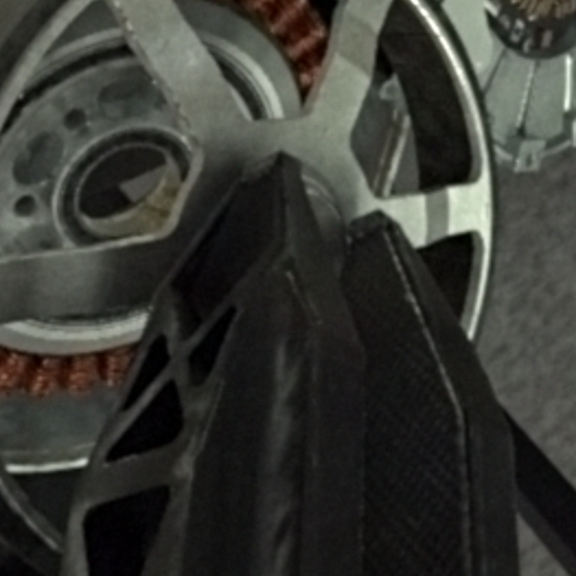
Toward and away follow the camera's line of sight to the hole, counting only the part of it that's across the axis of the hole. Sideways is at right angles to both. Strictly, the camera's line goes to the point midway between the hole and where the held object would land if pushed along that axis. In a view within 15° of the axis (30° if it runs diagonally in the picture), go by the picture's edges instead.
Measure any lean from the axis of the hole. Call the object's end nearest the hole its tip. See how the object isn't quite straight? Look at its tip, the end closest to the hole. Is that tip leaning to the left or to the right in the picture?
Left
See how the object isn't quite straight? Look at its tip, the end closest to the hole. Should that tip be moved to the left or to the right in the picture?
Right
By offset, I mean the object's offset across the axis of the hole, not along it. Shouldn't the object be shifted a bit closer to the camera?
No
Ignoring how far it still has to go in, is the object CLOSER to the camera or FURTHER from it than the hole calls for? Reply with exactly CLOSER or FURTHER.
CLOSER
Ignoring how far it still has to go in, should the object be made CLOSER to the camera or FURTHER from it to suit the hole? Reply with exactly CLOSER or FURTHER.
FURTHER
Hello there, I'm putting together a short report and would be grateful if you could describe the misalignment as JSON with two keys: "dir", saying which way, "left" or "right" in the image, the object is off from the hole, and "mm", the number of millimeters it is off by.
{"dir": "right", "mm": 1.4}
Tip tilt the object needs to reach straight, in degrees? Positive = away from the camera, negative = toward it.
-14°
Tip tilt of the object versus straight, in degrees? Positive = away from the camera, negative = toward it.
+14°
